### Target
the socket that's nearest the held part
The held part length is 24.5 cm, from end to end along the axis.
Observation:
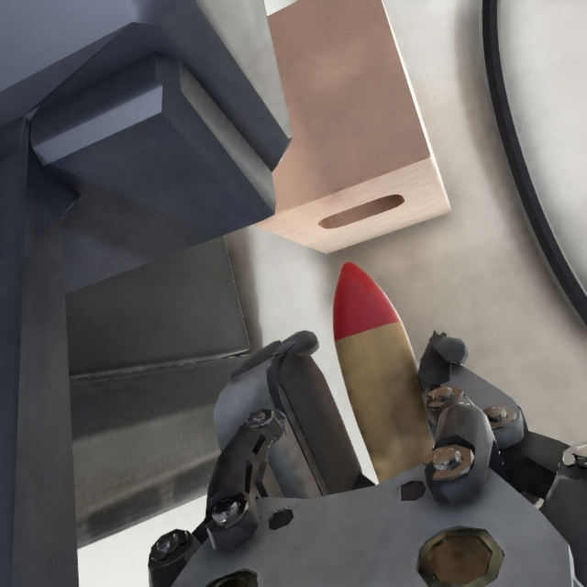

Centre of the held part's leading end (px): x=347, y=263
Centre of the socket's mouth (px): x=361, y=212
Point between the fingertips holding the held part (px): x=383, y=379
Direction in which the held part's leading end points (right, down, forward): [-0.26, -0.94, 0.22]
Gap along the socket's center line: 15.1 mm
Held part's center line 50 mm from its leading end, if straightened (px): x=388, y=406
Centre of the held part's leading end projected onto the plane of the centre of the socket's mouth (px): x=335, y=221
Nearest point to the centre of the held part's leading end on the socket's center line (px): x=373, y=254
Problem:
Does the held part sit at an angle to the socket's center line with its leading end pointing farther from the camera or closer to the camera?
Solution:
Farther
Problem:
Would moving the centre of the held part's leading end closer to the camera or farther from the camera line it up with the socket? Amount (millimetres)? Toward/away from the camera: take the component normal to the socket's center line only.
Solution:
Closer, 1.7 mm
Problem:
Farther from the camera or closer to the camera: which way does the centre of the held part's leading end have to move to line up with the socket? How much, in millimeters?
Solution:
Closer, 1.7 mm
